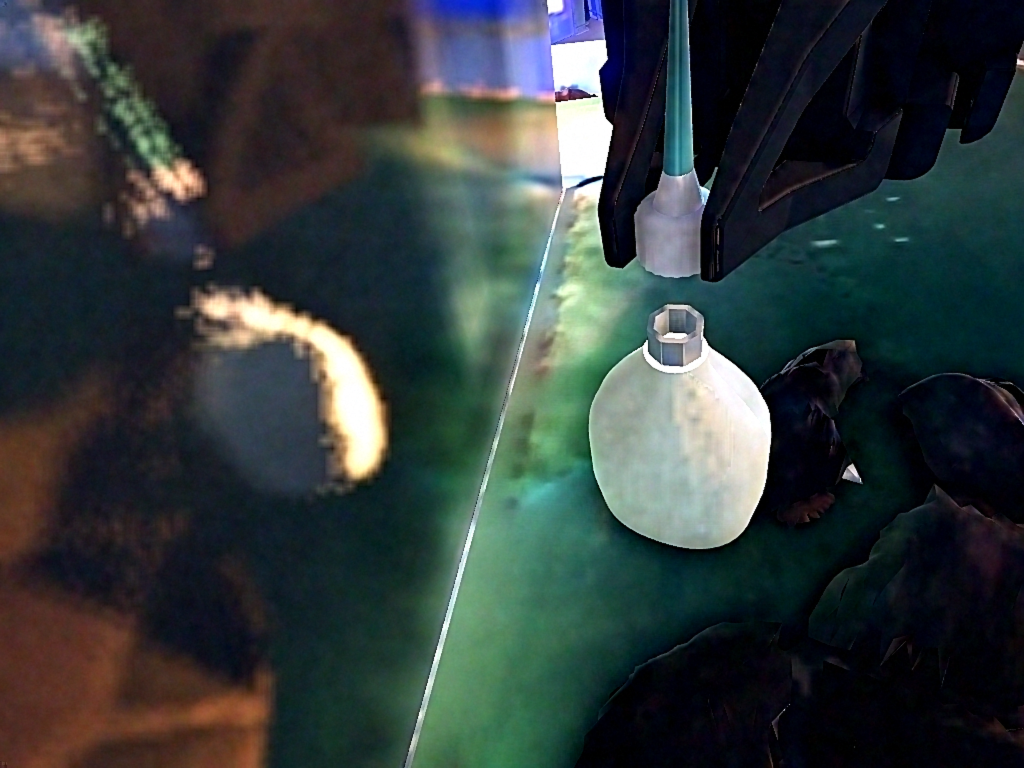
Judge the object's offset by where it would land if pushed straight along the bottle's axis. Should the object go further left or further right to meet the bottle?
left
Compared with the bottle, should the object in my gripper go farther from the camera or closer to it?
It should go closer to the camera.
